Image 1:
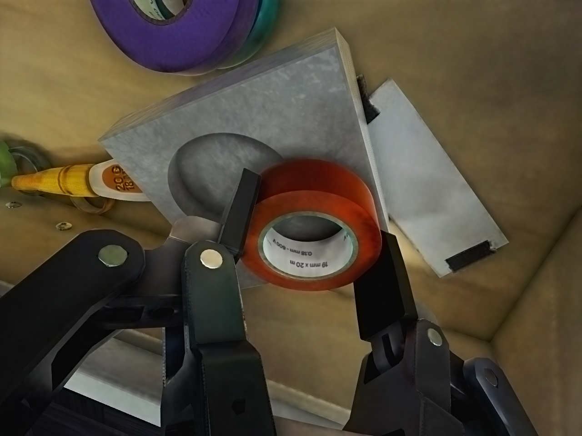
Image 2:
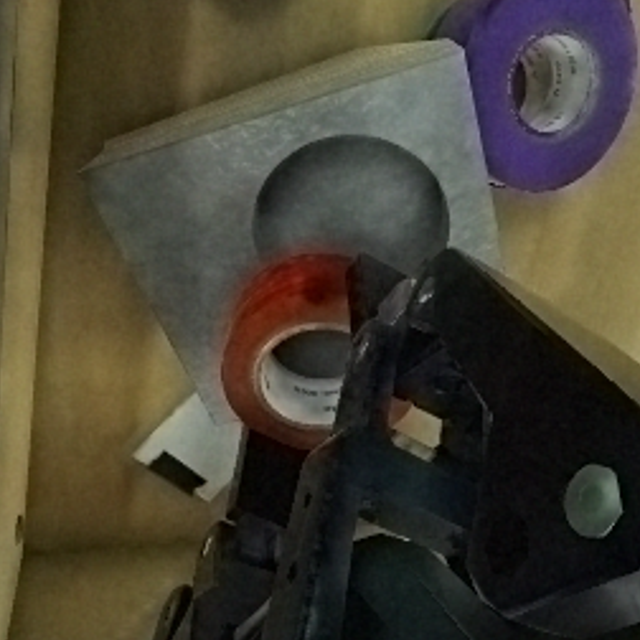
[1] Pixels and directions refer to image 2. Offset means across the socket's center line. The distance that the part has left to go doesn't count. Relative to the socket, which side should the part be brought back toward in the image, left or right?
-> Right
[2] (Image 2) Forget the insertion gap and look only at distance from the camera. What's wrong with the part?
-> Too far from the camera.
